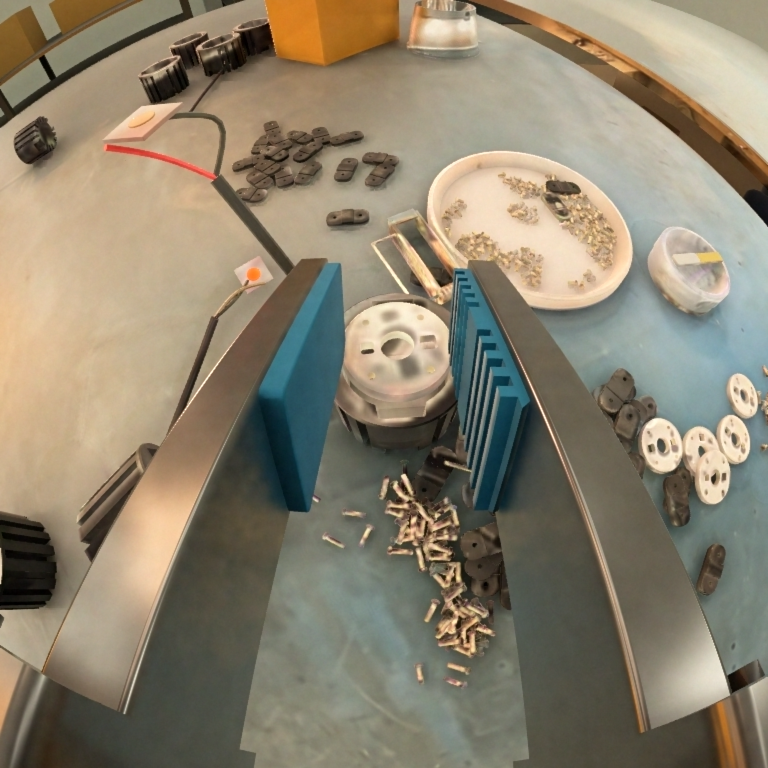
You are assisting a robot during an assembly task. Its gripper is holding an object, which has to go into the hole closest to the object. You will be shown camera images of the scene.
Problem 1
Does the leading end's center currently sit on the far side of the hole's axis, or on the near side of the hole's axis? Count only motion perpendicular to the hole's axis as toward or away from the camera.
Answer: Near side
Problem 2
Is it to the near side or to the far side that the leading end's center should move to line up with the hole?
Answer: Far side
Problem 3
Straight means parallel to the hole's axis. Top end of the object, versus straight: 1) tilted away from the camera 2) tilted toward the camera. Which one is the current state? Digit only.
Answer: 1
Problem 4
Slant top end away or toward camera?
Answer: toward
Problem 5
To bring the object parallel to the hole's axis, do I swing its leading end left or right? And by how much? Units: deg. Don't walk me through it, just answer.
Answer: Right, 1°
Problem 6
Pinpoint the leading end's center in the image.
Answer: [396, 351]
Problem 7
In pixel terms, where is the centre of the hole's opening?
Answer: [396, 354]
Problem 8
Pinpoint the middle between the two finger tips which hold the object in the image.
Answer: [397, 308]
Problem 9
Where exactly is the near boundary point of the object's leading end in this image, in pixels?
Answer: [397, 402]
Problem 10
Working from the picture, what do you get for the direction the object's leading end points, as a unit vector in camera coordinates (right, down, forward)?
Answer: [0.03, 0.47, 0.88]
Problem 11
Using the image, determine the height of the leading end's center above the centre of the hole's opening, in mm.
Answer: 36 mm
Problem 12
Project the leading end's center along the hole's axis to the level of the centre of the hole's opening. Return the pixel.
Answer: [397, 403]
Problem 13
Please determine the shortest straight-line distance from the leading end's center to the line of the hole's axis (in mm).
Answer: 17 mm
